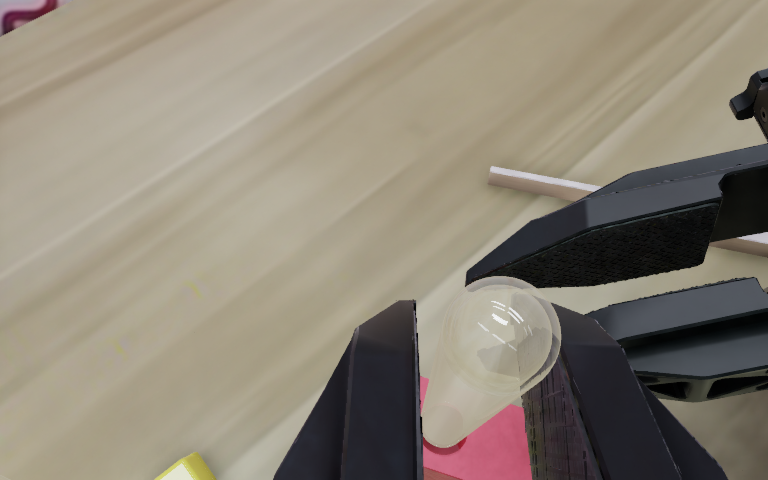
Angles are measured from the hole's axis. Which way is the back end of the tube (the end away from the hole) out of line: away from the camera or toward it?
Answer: Toward it
